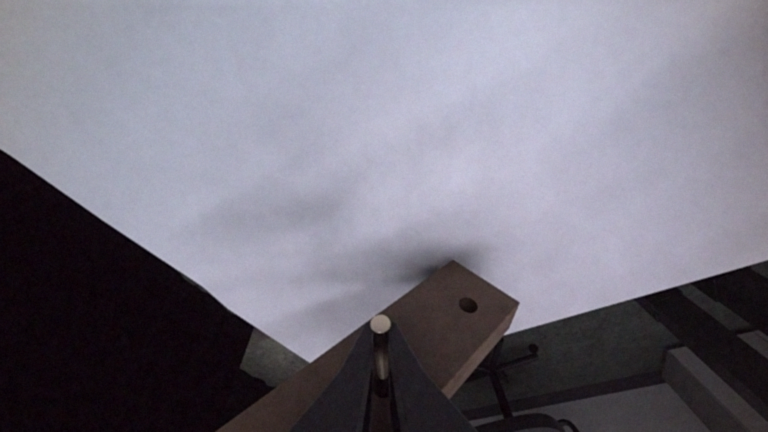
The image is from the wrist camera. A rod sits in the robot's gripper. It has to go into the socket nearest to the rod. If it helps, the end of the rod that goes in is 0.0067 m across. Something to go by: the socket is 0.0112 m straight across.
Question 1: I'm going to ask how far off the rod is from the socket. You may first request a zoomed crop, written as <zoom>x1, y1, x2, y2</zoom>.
<zoom>350, 330, 450, 430</zoom>
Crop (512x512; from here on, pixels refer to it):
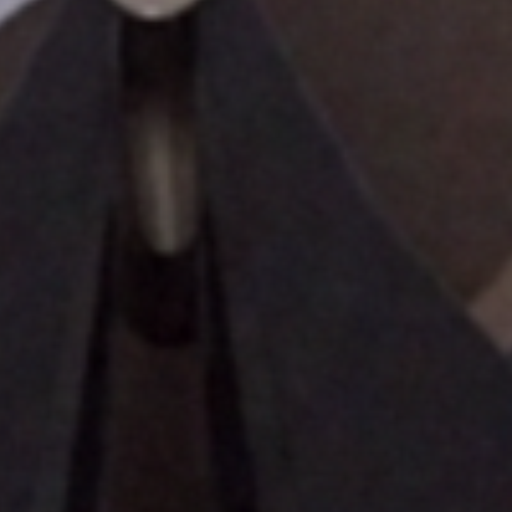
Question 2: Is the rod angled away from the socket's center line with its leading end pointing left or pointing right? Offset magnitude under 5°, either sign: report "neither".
neither
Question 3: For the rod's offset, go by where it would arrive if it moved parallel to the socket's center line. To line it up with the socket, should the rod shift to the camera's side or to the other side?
the camera's side
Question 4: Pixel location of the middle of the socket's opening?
[170, 275]
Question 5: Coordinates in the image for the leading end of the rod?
[168, 223]
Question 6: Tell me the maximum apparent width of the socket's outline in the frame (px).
139
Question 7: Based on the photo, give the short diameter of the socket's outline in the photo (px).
121
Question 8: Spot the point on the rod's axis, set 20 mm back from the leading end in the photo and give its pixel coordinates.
[163, 109]
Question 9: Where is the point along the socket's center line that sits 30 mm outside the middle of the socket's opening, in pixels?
[154, 103]
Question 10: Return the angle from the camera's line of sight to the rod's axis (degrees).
23.7
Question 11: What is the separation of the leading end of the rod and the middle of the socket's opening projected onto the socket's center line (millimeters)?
2.3
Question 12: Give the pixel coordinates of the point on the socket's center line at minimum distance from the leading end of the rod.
[169, 264]
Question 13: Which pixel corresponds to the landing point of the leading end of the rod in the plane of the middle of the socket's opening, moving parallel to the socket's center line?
[169, 235]
